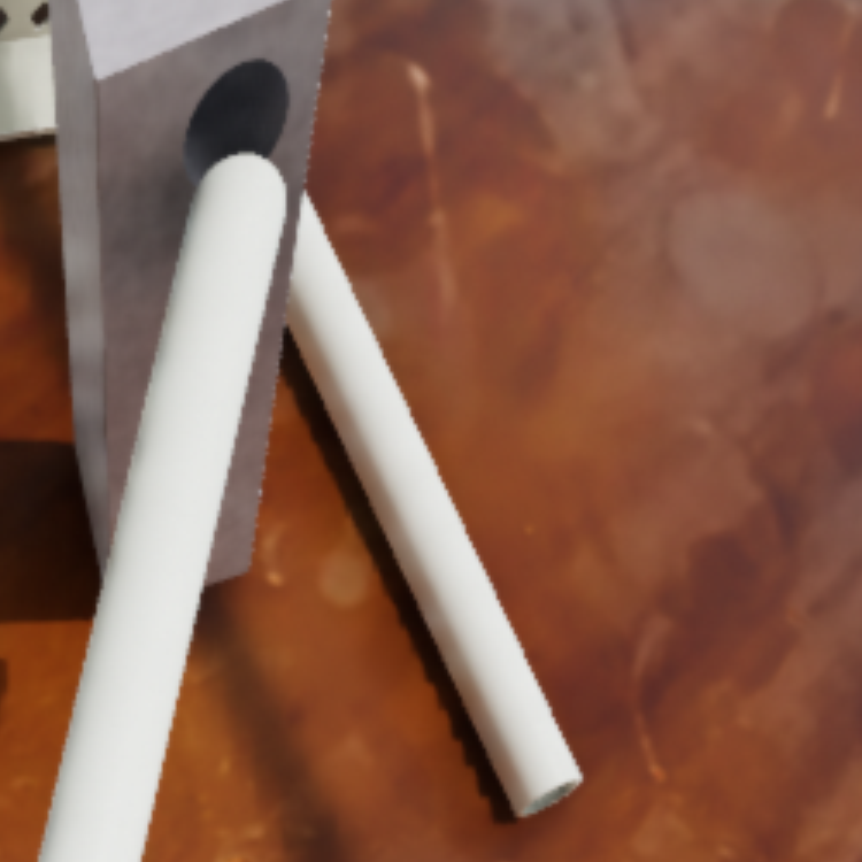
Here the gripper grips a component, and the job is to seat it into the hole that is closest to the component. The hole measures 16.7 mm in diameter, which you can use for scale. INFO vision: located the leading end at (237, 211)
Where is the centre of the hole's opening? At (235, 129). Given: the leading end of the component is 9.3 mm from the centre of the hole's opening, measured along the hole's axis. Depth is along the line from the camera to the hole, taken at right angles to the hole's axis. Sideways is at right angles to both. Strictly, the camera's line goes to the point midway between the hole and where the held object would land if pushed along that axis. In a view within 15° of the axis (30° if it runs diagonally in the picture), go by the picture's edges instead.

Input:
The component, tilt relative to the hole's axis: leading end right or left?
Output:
right
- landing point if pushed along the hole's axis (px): (226, 164)
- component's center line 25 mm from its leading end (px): (207, 343)

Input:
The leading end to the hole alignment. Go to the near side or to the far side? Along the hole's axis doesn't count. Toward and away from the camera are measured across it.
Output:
near side

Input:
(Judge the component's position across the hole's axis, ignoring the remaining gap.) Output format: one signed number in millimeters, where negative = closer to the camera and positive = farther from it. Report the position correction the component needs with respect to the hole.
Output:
-3.9
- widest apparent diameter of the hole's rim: 146 px
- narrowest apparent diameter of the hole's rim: 88 px
